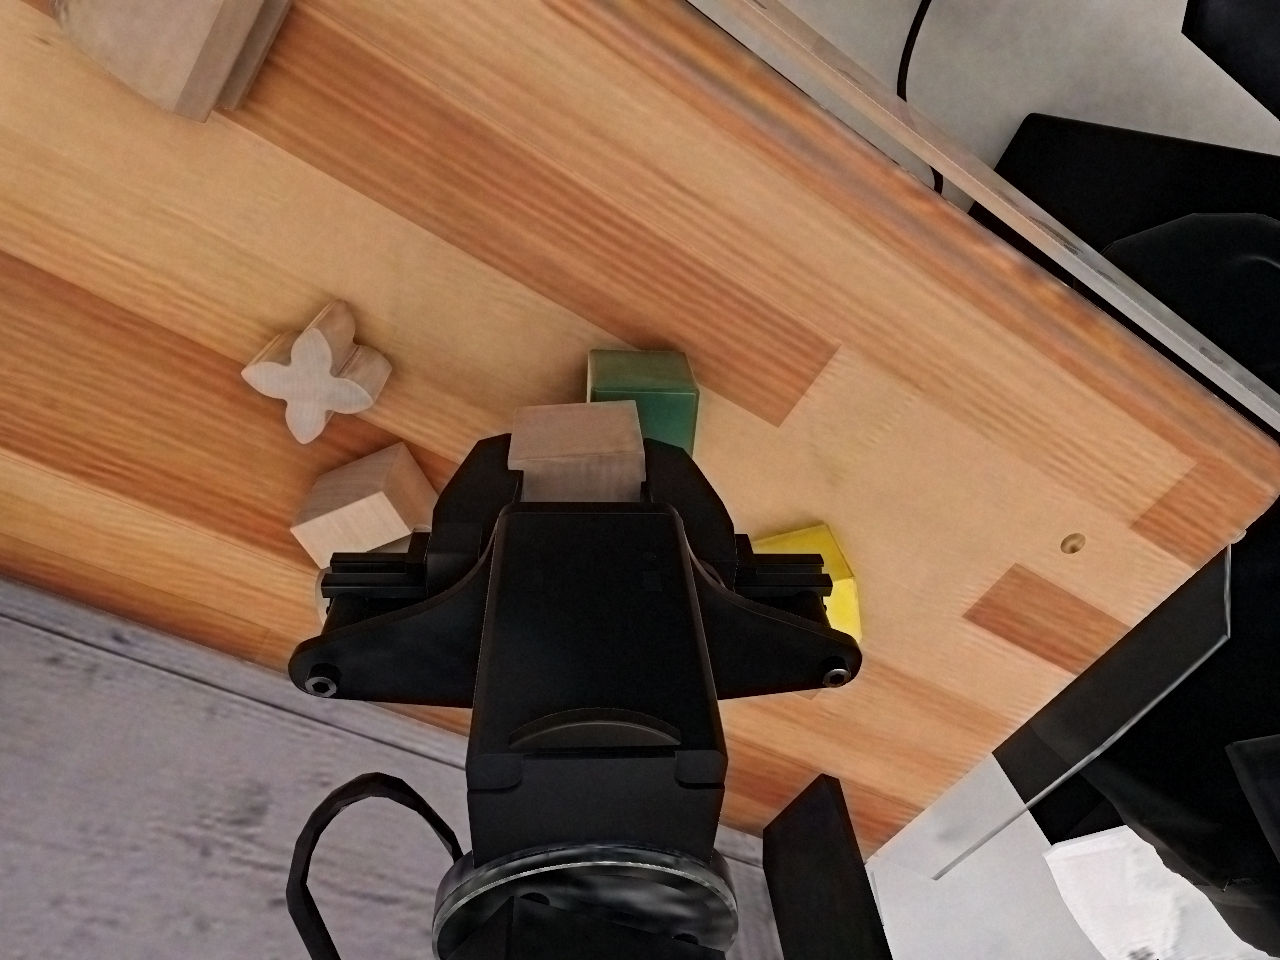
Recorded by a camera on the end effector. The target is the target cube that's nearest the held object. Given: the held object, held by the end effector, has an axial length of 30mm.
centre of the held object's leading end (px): (579, 453)
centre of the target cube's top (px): (642, 438)
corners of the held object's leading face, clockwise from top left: (515, 405), (635, 398), (638, 498), (527, 505)
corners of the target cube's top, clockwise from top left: (590, 386), (701, 389), (690, 486), (587, 484)
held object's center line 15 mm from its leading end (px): (580, 482)
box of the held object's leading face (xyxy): [515, 398, 638, 505]
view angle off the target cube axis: 28°
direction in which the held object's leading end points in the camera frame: [-0.08, -0.48, 0.87]
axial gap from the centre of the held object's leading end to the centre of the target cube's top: 0.74 cm
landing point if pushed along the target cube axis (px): (579, 440)
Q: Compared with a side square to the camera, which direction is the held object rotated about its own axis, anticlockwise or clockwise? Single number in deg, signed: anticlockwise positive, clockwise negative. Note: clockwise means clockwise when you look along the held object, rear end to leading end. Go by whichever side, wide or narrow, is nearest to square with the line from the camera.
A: 3
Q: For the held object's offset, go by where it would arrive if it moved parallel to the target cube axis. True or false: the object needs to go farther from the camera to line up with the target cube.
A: True
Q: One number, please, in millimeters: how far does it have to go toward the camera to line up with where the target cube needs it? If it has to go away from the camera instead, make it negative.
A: -1.3 mm
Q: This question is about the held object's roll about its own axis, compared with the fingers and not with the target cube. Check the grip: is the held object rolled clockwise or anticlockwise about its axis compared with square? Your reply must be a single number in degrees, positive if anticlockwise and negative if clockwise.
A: 5
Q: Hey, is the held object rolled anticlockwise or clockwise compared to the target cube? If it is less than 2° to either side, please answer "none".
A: anticlockwise
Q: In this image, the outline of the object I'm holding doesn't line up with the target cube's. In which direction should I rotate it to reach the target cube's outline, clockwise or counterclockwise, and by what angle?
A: Clockwise, 6°.
